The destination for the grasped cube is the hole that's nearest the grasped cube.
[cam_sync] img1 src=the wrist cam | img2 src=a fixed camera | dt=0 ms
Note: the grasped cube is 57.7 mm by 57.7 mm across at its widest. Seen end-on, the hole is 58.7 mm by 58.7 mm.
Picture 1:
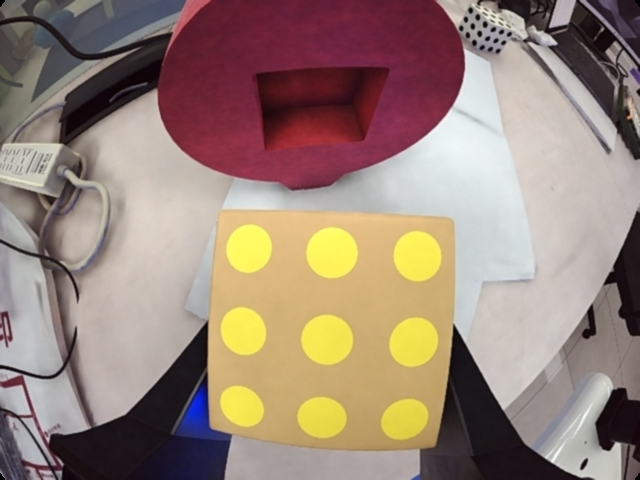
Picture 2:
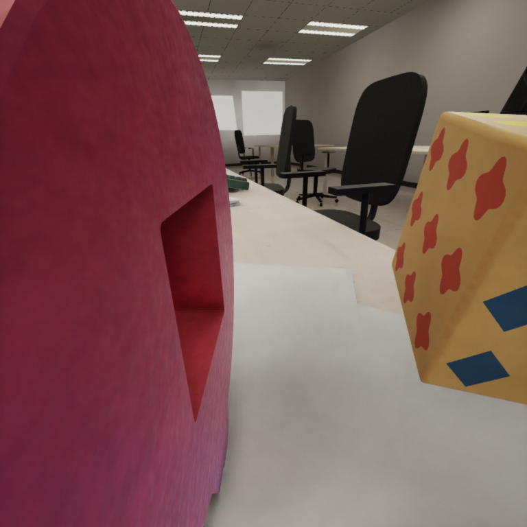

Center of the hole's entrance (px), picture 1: [319, 112]
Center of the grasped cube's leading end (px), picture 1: [337, 234]
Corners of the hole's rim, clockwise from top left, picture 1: [251, 74], [390, 67], [363, 141], [265, 151]
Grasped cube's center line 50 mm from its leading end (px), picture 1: [328, 385]
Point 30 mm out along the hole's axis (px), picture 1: [330, 162]
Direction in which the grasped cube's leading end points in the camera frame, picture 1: [0.06, -0.98, 0.17]
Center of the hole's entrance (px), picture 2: [205, 285]
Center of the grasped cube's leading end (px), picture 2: [430, 234]
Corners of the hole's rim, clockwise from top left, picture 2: [159, 224], [212, 183], [224, 310], [195, 425]
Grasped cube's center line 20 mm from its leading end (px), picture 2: [510, 244]
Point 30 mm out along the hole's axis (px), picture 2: [294, 283]
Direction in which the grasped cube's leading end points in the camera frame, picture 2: [-0.97, -0.15, 0.19]
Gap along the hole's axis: 67 mm
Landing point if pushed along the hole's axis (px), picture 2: [193, 239]
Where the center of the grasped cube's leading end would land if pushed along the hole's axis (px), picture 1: [307, 86]
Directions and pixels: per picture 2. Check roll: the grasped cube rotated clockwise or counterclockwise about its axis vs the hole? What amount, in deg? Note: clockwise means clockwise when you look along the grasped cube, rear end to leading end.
Counterclockwise, 9°
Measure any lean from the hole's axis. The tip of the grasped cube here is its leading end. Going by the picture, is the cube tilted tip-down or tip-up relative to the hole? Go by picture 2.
tip-up
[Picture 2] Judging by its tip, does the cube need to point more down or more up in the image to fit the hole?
down
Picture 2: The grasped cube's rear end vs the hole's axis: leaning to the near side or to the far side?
Near side
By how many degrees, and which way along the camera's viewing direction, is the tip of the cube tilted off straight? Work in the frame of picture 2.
10° away from the camera
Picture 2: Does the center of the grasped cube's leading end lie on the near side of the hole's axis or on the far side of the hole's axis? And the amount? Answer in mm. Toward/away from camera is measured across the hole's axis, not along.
Near side, 13 mm
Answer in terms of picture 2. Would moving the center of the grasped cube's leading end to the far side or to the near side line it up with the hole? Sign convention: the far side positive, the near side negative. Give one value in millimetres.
13
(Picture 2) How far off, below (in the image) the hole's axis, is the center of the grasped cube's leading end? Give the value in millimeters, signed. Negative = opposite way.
-14
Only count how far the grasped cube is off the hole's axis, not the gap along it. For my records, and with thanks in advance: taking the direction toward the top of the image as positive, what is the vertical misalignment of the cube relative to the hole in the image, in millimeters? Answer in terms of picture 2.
+14 mm
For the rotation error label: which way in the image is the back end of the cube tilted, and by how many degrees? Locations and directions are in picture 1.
Left, 13°
